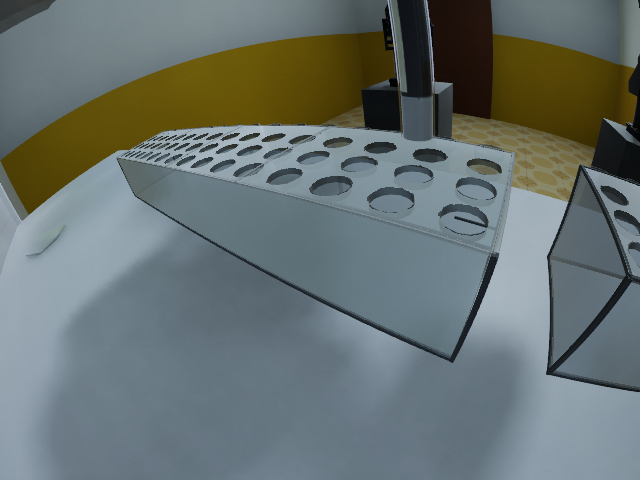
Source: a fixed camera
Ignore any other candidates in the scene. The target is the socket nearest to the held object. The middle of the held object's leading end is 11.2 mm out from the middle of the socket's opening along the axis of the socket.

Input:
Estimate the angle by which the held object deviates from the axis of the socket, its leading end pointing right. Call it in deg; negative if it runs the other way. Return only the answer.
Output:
1
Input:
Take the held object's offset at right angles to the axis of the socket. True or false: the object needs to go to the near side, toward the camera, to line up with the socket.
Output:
True
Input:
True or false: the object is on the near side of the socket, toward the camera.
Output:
False
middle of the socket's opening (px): [413, 174]
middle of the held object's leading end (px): [418, 136]
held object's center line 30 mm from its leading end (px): [410, 26]
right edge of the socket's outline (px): [433, 175]
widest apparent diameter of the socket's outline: 39 px
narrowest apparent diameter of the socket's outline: 18 px
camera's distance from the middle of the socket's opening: 8.2 cm
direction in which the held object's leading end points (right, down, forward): [0.17, 0.76, 0.63]
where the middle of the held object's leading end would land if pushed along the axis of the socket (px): [417, 172]
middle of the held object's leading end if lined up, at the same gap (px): [414, 137]
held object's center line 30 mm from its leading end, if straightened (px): [412, 26]
